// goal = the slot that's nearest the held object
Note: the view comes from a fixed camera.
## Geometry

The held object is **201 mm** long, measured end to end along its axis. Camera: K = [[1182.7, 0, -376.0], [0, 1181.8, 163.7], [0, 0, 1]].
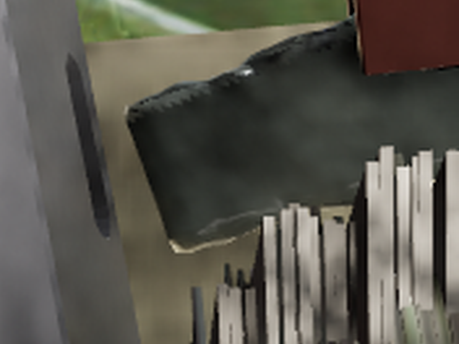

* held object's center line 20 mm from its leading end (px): (305, 130)
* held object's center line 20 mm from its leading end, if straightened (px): (312, 155)
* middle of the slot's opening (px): (88, 145)
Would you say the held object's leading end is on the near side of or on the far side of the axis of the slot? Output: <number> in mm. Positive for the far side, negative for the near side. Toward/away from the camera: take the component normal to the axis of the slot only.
+15.8
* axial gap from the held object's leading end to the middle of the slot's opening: 3.2 mm
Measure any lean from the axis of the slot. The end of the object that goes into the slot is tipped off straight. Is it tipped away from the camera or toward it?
toward
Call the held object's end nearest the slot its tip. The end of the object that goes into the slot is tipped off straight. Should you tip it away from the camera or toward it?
away
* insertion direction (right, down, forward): [-0.82, 0.17, 0.54]
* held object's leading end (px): (146, 181)
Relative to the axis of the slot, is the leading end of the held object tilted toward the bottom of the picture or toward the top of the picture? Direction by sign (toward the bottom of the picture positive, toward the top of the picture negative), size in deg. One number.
+9.5
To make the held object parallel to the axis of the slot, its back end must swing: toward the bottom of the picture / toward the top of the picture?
down
